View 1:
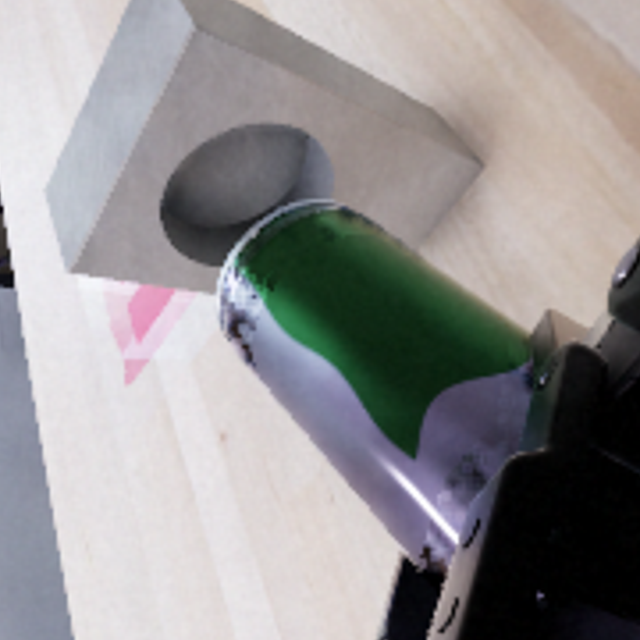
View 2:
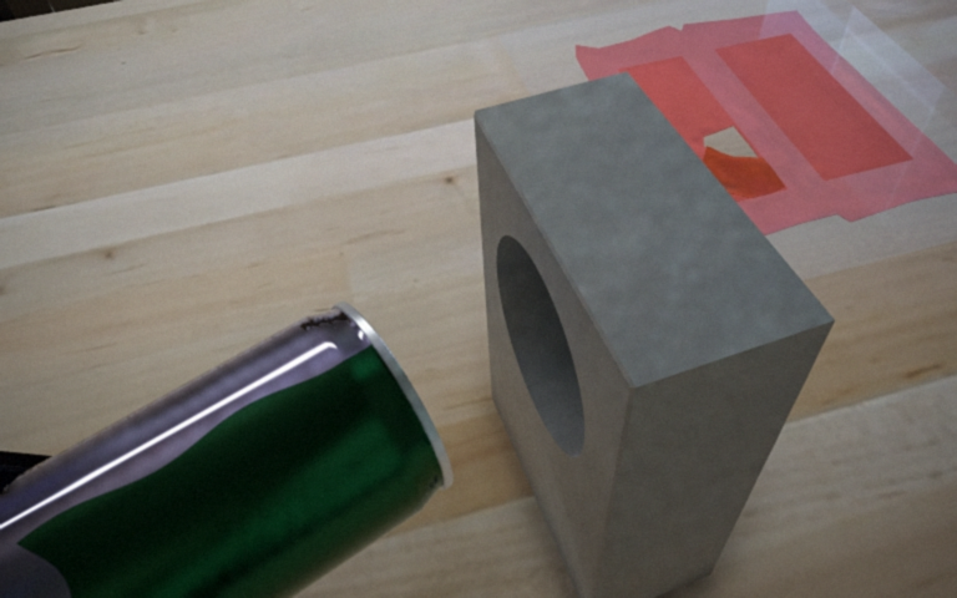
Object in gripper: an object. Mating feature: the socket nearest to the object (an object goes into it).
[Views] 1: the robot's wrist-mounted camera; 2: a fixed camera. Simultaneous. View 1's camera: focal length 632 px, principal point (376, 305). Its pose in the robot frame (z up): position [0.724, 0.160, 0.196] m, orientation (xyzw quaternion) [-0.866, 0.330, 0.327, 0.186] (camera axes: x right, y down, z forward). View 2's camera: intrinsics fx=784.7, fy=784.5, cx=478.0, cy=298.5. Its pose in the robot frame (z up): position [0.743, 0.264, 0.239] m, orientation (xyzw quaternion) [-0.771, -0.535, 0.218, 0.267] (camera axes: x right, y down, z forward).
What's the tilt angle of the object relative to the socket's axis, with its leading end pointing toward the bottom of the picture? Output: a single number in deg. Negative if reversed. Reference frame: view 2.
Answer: -13.8
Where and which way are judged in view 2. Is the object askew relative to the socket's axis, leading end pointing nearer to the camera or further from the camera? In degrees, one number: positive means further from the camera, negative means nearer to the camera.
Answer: 7.3
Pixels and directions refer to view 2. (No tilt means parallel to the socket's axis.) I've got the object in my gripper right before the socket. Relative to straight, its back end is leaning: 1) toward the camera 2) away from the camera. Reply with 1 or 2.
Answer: 1
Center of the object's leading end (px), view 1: (297, 281)
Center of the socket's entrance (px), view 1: (251, 201)
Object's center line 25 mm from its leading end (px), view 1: (348, 328)
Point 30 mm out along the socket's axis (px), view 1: (287, 266)
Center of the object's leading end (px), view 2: (394, 393)
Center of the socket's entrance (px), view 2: (536, 346)
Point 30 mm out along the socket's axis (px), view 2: (419, 383)
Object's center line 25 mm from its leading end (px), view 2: (300, 451)
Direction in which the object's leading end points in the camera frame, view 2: [0.82, -0.49, 0.31]
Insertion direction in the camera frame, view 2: [0.94, -0.29, 0.18]
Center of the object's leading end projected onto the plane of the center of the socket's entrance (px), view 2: (537, 348)
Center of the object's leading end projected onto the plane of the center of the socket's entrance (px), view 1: (253, 201)
